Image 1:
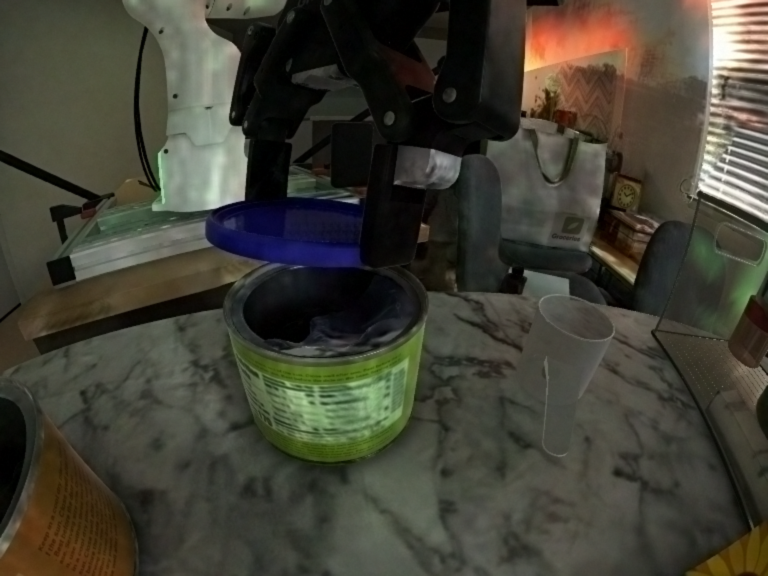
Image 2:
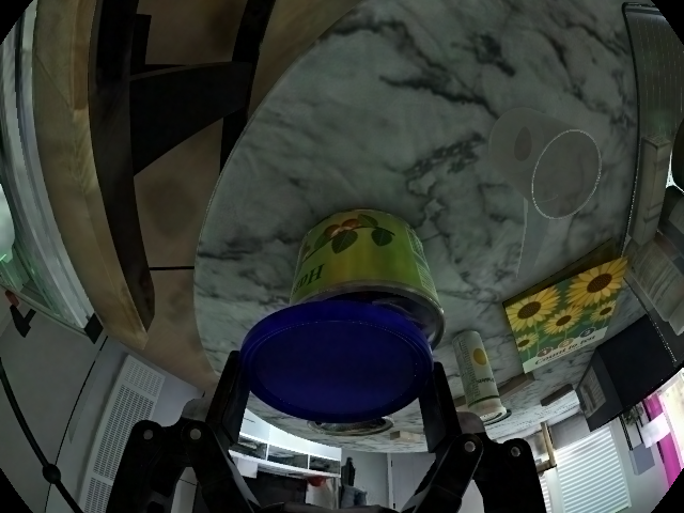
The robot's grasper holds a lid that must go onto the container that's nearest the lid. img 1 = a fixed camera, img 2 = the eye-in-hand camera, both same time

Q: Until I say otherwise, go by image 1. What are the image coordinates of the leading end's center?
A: (310,232)
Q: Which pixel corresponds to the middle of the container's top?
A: (325,291)
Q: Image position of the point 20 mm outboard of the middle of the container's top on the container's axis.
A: (323,245)
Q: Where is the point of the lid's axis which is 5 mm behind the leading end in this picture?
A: (311,220)
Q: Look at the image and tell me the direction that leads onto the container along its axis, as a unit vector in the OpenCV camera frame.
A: [-0.05, 0.87, 0.48]
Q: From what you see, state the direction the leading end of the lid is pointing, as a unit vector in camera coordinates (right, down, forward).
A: [-0.14, 0.91, 0.39]
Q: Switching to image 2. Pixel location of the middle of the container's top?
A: (365,341)
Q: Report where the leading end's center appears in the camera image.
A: (335,371)
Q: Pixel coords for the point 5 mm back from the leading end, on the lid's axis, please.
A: (335,380)
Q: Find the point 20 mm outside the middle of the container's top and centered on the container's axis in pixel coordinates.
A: (367,375)
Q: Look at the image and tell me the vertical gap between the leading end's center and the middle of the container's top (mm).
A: 20.3 mm
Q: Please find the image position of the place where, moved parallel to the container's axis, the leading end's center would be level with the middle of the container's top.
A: (336,335)
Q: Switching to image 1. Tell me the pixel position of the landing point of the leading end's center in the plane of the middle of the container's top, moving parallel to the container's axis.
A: (312,275)
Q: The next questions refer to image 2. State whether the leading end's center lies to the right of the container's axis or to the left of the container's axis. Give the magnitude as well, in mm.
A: Left, 14.5 mm
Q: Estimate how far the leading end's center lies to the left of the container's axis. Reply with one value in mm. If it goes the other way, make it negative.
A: 14.5
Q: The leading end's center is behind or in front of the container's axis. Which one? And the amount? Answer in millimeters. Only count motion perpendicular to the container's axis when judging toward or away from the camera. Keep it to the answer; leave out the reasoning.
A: In front, 5.9 mm
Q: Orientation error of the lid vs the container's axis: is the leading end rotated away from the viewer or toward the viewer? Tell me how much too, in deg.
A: Away, 8°
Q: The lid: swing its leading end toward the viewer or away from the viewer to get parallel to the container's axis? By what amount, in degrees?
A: Toward, 8°
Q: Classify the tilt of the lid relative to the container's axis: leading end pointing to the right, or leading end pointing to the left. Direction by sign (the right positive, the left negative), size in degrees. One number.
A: -1
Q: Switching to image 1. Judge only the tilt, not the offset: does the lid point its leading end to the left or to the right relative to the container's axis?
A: Left
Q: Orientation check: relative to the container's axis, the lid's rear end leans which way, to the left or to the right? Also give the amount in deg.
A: Right, 6°
